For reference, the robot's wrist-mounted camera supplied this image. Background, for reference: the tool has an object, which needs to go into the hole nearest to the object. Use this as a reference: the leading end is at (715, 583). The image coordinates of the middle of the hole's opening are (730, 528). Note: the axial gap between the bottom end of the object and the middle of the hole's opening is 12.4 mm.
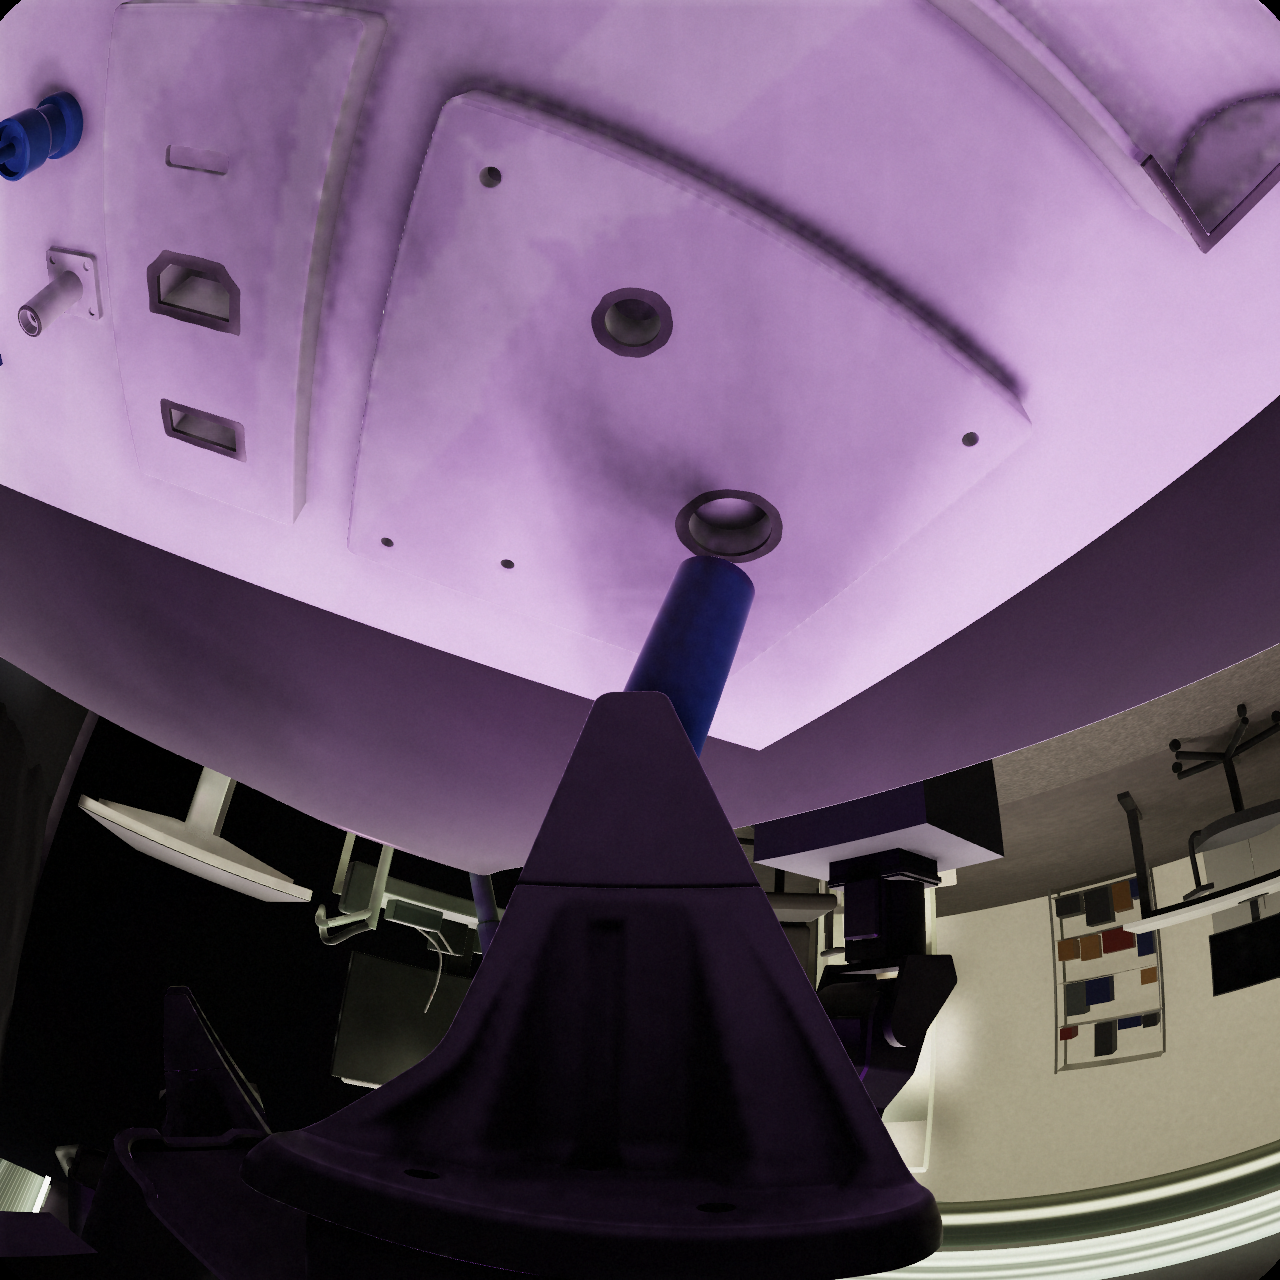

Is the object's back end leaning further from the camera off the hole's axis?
no

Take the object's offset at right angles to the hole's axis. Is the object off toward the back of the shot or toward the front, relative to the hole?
Toward the back

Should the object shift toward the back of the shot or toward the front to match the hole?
Toward the front

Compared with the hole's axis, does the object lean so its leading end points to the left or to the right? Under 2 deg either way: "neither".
right

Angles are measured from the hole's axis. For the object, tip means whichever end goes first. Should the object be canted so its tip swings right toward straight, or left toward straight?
Left
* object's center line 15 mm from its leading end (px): (692, 643)
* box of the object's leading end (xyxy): [676, 553, 755, 610]
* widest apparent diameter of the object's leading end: 82 px
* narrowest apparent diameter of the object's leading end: 51 px
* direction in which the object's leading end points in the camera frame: [0.35, -0.78, 0.52]
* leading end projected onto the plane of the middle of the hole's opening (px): (717, 536)
